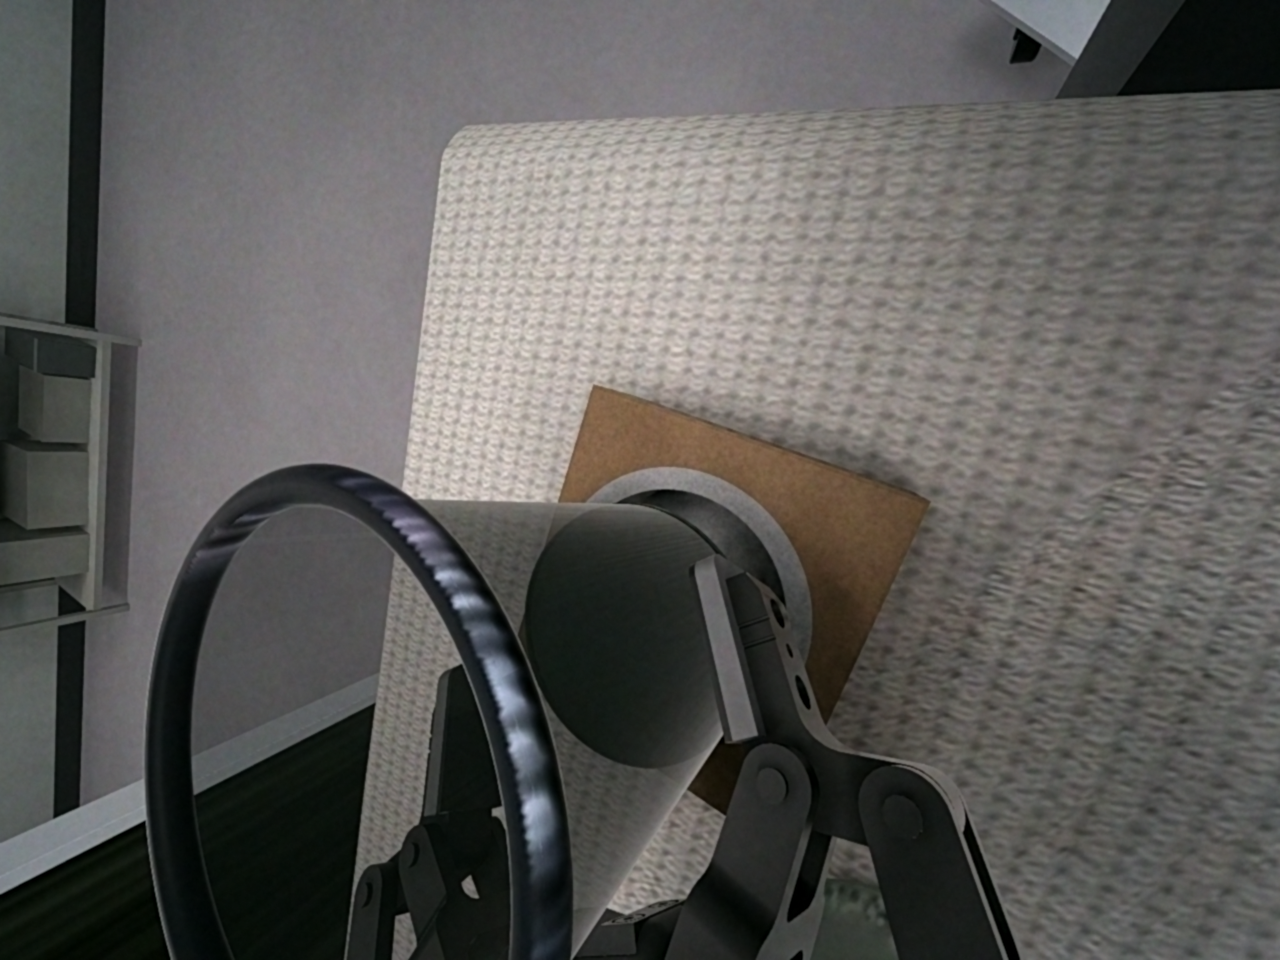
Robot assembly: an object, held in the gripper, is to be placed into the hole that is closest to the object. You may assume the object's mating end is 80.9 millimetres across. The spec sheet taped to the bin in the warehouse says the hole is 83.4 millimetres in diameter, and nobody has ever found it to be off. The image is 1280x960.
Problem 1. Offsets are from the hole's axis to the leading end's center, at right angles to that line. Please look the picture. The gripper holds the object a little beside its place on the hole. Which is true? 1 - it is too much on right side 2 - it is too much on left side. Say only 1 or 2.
2

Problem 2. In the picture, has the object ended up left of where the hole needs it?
Yes

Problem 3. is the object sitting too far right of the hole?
no

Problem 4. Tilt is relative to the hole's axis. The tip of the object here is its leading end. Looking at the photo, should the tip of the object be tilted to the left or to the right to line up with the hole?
To the left.

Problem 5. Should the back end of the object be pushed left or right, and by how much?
Right, 2.8°

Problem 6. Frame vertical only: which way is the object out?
Toward the bottom

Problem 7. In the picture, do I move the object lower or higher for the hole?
Move it higher in the picture.

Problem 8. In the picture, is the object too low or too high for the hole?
It's too low in the picture.

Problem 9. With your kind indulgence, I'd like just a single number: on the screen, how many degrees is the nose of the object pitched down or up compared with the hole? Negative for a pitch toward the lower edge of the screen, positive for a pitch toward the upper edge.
-5.3°

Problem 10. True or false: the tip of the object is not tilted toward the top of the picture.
True
